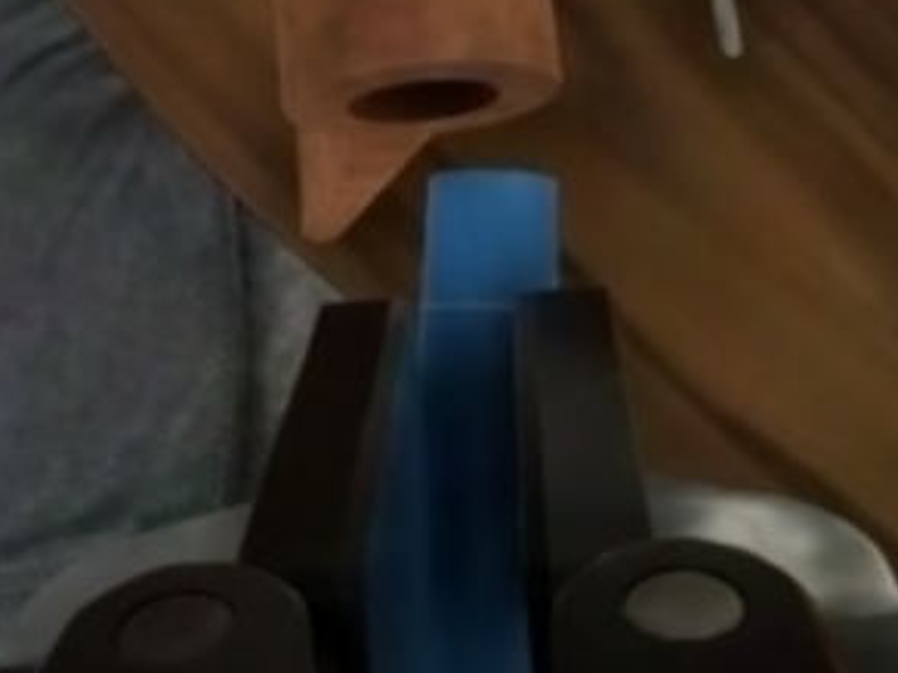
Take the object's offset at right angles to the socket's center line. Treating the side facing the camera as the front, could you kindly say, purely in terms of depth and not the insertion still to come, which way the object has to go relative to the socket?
Toward the back
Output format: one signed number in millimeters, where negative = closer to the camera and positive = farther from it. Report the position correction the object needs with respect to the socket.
3.0
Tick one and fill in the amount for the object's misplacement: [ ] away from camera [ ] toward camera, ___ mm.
Toward camera, 3.0 mm
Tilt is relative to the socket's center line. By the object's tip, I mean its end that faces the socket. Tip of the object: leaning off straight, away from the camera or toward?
Toward
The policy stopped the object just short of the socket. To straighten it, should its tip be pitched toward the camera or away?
Its tip should be pitched away from the camera.
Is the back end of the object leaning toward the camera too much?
No
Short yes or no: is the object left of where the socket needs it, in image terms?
No
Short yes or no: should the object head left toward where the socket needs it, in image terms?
Yes
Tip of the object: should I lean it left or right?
Left.
